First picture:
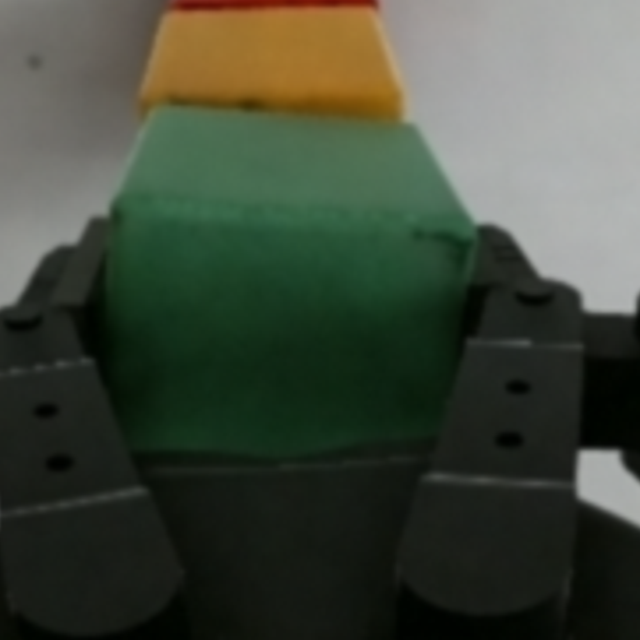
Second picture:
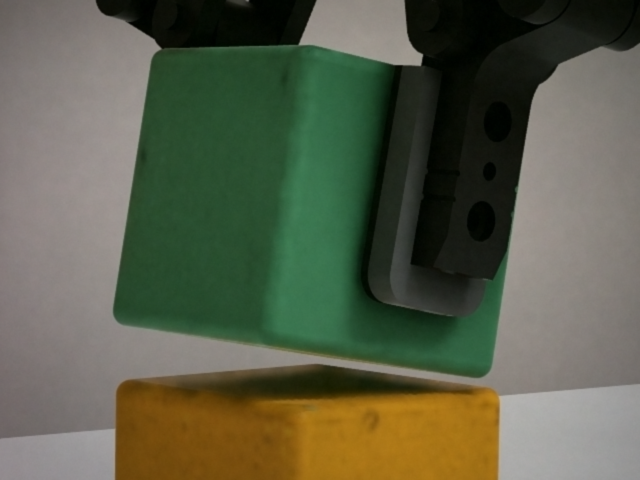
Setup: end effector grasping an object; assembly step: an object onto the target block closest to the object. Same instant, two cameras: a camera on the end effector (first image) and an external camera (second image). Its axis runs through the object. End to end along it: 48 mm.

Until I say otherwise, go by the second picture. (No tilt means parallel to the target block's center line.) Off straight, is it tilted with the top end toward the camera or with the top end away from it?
Top away

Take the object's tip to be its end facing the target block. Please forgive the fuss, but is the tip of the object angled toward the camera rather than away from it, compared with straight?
Yes

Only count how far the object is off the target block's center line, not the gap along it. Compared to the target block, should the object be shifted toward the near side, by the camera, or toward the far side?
Toward the far side, 1.4 mm.

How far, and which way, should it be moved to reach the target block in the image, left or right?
1.7 mm right

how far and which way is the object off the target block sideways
1.7 mm left

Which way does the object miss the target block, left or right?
left

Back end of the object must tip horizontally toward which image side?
Left
